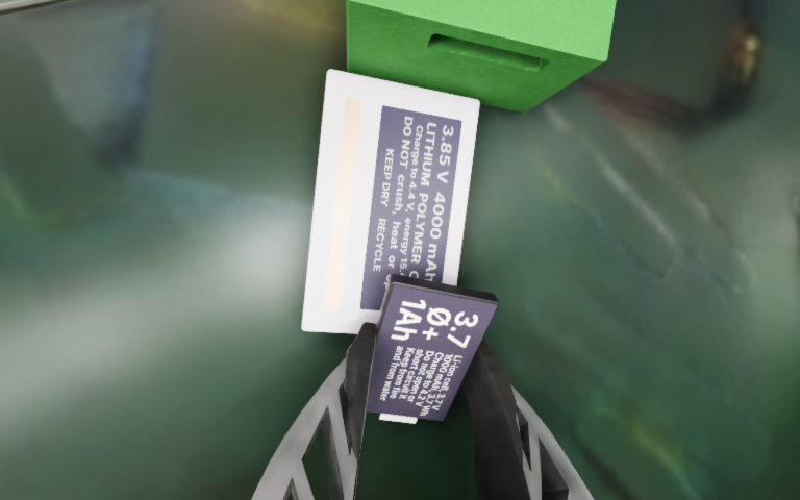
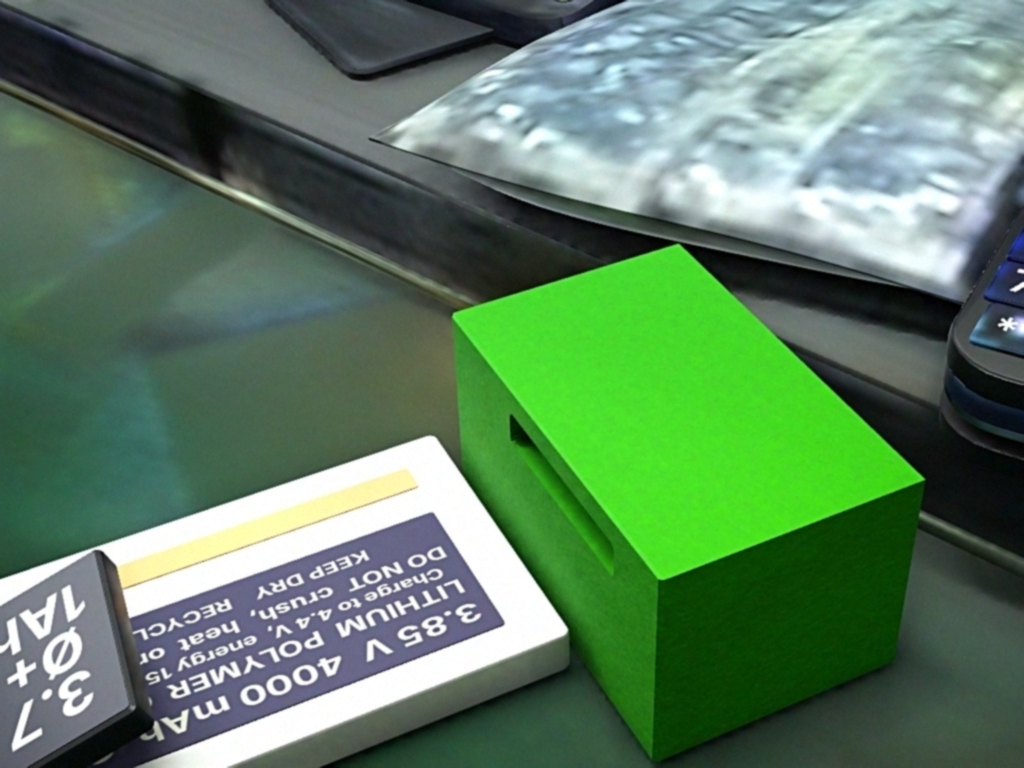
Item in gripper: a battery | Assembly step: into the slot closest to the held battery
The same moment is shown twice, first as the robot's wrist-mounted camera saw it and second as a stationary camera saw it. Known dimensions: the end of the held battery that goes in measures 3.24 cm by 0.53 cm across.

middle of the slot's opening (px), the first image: (489, 53)
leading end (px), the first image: (446, 287)
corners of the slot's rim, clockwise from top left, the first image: (432, 32), (552, 60), (538, 72), (426, 47)
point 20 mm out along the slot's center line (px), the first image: (479, 129)
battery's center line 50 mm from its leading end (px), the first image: (400, 407)
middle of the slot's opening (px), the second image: (559, 491)
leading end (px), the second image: (127, 631)
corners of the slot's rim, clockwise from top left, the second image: (509, 410), (614, 546), (613, 578), (510, 441)
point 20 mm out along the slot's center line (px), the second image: (434, 535)
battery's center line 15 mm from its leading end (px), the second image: (32, 687)
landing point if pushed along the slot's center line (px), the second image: (549, 482)
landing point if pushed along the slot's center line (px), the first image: (477, 53)

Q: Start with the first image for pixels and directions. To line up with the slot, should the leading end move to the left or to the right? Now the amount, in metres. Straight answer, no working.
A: right, 0.003 m

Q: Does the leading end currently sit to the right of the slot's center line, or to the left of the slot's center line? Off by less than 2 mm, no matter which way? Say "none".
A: left

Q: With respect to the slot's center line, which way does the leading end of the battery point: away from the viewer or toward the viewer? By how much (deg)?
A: toward, 18.9°

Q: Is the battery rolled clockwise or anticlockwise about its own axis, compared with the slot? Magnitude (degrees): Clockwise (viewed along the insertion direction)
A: anticlockwise, 1.4°

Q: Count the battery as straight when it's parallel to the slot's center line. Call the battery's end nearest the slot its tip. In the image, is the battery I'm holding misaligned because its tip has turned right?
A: Yes

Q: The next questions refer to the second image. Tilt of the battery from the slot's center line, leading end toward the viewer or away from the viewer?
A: toward

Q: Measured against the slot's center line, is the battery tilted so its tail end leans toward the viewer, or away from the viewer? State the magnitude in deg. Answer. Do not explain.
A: away, 19.5°
